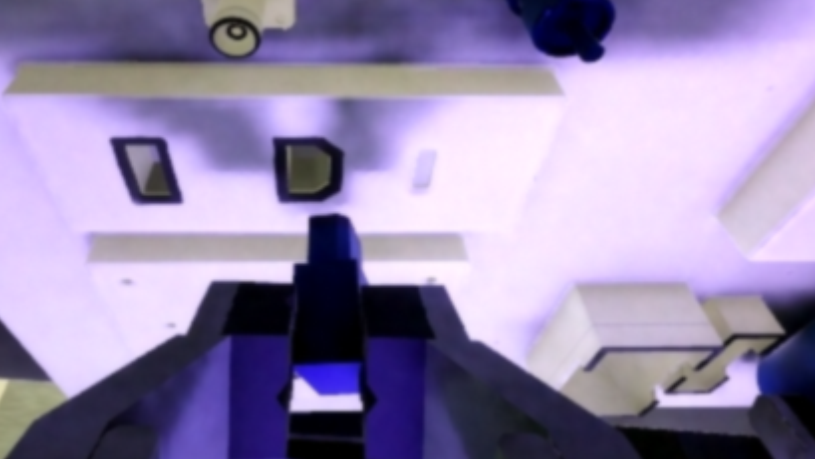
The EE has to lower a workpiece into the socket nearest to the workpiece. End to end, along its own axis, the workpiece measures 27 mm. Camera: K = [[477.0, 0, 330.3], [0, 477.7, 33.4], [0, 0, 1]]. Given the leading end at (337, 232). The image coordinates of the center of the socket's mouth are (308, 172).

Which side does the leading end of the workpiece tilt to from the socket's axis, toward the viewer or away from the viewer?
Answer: toward
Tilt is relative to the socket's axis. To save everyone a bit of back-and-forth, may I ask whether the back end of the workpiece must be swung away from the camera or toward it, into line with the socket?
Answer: Toward
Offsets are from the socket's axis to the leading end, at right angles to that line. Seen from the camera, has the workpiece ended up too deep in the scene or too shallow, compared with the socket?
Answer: Too deep
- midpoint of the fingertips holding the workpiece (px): (327, 318)
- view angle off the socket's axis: 53 degrees
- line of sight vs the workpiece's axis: 65 degrees
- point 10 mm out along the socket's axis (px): (307, 210)
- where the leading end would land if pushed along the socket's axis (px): (335, 184)
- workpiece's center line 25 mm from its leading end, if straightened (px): (340, 363)
